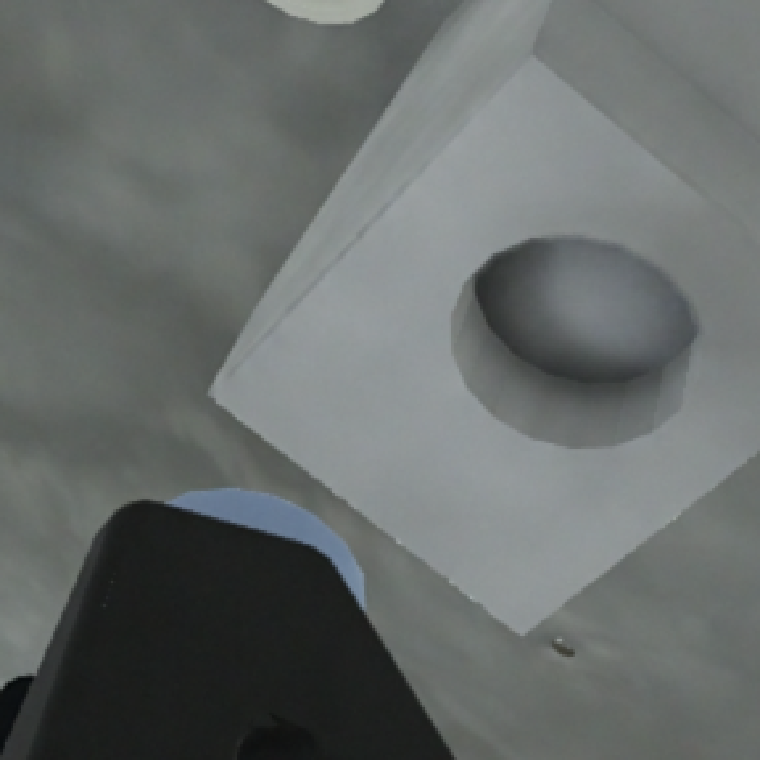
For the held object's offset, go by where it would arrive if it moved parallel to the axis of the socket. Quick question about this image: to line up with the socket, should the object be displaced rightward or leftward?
It should be displaced rightward.
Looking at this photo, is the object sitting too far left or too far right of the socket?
It's sitting too far left.
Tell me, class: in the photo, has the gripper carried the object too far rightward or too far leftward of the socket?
It has carried it too far leftward.
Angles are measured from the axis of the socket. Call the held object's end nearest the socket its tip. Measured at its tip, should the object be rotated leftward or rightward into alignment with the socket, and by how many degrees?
Rightward, 6°
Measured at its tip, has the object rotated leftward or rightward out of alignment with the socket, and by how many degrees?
Leftward, 6°
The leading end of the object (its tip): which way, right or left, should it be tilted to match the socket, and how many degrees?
Right, 6°
